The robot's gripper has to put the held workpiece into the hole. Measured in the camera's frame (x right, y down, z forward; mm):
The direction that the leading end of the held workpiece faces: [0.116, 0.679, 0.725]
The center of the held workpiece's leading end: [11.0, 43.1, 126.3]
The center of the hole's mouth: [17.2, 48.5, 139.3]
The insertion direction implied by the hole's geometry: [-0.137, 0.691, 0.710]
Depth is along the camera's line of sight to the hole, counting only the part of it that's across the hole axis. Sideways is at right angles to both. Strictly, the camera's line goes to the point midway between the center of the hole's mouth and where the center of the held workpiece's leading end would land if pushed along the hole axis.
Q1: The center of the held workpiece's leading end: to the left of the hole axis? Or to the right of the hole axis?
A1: left
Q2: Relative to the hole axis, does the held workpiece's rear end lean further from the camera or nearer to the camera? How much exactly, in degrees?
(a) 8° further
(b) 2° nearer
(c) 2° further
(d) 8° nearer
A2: d
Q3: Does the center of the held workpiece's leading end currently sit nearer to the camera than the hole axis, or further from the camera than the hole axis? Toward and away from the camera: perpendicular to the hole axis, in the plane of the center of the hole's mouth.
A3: nearer
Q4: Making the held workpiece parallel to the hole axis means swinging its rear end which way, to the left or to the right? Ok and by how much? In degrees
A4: 12° right
